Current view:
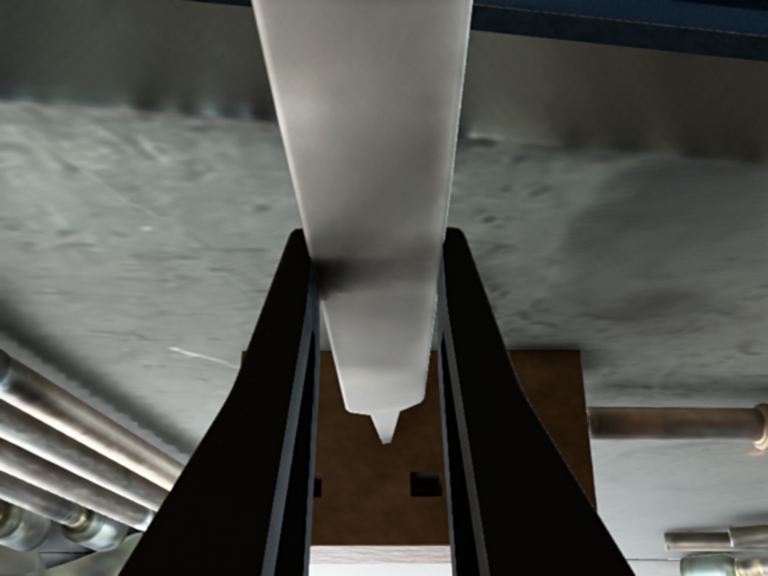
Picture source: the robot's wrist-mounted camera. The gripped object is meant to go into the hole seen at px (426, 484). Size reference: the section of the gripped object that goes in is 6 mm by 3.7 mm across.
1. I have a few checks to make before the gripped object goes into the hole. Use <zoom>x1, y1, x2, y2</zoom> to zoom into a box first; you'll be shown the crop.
<zoom>320, 340, 500, 520</zoom>
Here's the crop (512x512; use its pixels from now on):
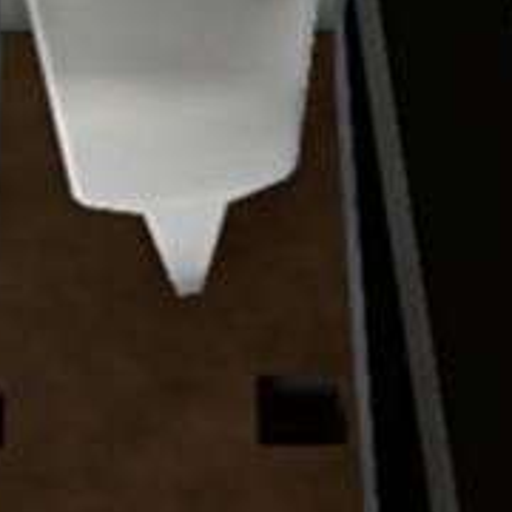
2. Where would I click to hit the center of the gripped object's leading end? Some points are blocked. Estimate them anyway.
[188, 284]
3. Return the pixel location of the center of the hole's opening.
[301, 410]
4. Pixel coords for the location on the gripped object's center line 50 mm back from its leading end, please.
[182, 185]
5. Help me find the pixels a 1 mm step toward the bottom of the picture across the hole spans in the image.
8.7
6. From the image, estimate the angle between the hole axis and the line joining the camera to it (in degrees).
13 deg
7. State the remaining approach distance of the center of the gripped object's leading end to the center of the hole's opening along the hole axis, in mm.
Unclear when looking along the axis: about 0 to 21 mm. A look from the side would help.
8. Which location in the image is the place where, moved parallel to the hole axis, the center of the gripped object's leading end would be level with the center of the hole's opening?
[188, 304]
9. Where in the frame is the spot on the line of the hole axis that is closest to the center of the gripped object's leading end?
[305, 392]
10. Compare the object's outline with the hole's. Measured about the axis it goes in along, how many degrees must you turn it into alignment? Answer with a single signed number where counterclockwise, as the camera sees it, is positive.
-7 degrees
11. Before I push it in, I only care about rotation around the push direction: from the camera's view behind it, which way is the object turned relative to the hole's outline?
Counterclockwise
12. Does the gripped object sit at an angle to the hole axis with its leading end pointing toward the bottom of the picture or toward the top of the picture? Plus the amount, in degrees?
Up, 5 deg
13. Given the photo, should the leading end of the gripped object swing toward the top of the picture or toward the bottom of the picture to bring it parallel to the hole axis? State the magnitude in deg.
Down, 5 deg
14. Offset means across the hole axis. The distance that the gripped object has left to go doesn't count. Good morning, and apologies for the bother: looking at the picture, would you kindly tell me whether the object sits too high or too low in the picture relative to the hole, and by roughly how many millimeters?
Too high, by 12.3 mm
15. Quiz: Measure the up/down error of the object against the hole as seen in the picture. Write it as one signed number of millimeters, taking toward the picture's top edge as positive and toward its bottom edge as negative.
+12.3 mm
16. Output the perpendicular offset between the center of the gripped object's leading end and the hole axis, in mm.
17.9 mm
